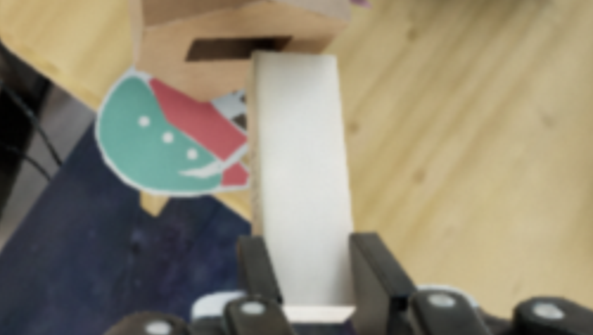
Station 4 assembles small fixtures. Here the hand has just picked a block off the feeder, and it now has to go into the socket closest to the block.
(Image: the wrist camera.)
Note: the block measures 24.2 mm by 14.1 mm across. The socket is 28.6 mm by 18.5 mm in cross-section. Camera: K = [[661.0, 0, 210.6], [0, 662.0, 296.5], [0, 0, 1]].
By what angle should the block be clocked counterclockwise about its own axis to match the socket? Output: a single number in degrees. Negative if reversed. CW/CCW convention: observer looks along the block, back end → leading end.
-2
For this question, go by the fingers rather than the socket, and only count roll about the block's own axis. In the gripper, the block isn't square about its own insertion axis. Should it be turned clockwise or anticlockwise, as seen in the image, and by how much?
anticlockwise, 6°
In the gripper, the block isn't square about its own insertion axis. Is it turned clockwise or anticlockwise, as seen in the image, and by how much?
clockwise, 6°
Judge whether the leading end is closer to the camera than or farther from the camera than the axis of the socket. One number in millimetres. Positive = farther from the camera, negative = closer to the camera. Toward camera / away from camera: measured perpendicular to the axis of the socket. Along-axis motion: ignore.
+4
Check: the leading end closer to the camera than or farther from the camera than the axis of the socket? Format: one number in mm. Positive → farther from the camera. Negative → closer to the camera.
+4
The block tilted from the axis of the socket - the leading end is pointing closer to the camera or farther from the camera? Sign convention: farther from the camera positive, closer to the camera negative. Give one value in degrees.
+20
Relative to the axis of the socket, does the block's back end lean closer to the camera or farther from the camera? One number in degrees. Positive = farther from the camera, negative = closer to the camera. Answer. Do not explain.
-20
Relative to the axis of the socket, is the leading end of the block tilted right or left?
Right
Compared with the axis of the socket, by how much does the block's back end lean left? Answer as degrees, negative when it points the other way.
+2
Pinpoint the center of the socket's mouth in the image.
(237, 49)
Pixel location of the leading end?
(289, 68)
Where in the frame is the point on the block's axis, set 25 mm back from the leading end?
(294, 143)
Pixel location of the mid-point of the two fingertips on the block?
(304, 269)
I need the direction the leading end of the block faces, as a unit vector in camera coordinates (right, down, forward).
[-0.02, -0.95, 0.31]
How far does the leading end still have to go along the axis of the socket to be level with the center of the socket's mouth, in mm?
6 mm
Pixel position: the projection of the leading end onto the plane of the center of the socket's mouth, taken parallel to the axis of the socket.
(287, 47)
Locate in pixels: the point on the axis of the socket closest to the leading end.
(239, 70)
